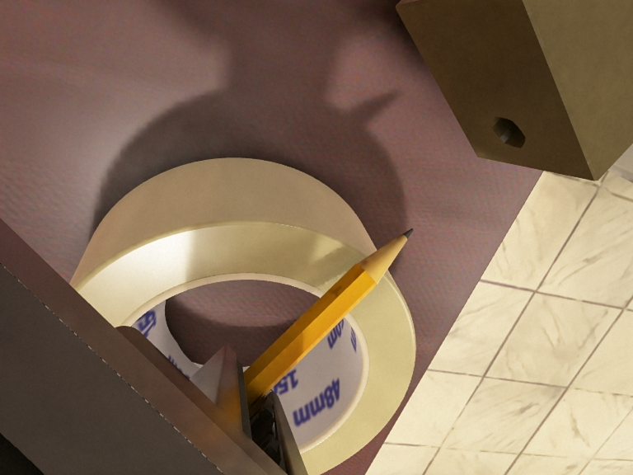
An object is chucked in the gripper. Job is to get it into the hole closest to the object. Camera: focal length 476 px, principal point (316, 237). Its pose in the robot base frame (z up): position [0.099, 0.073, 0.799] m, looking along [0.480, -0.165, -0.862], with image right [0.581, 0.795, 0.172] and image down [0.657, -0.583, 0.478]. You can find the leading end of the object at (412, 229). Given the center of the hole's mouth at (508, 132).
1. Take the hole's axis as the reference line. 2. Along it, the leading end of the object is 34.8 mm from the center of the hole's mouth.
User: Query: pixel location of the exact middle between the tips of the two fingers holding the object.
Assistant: (224, 399)
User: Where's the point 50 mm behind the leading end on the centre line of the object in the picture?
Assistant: (271, 366)
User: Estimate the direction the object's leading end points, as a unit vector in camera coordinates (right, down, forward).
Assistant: [0.72, -0.68, 0.11]
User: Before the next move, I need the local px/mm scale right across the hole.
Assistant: 3.9
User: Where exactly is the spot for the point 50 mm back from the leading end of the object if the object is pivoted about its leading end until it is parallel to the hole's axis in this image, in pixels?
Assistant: (275, 369)
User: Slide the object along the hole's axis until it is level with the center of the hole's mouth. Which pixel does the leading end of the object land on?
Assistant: (502, 137)
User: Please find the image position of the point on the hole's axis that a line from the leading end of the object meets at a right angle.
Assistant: (416, 226)
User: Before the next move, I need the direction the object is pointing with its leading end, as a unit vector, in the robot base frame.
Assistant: [0.02, 0.95, -0.30]
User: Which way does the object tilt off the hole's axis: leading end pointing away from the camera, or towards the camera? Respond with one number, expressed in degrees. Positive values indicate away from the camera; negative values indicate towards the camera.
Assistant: 0
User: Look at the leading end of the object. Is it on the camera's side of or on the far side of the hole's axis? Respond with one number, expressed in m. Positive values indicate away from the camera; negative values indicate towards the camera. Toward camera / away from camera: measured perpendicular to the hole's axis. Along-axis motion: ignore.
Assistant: 0.0041
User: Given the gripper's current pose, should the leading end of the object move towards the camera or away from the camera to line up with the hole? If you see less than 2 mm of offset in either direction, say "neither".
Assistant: towards
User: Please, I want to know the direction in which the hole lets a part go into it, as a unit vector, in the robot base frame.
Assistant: [0.00, 0.95, -0.30]
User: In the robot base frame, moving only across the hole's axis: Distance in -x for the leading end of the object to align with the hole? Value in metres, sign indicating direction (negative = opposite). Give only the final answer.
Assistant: 0.0023
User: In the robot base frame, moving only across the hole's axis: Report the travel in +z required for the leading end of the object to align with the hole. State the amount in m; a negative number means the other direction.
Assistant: 0.0032
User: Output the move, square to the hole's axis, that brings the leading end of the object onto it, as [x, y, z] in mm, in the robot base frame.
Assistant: [-2.3, 1.0, 3.2]
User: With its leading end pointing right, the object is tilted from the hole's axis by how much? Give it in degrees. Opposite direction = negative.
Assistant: 1
